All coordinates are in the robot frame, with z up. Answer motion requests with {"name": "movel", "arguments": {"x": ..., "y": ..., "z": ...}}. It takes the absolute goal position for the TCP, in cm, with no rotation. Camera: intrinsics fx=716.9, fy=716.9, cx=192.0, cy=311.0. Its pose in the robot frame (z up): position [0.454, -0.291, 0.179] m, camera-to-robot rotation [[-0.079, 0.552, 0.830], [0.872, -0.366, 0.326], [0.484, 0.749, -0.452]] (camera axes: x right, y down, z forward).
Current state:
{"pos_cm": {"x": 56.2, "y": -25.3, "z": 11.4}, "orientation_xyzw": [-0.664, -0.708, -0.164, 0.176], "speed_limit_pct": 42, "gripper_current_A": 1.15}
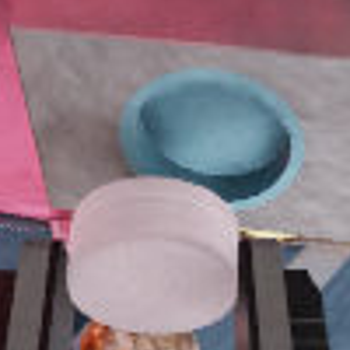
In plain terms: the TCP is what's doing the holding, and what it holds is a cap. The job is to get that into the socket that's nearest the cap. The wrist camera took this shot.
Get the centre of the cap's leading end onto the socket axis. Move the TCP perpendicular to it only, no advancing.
{"name": "movel", "arguments": {"x": 56.0, "y": -24.7, "z": 11.9}}
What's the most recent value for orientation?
[-0.664, -0.708, -0.164, 0.176]
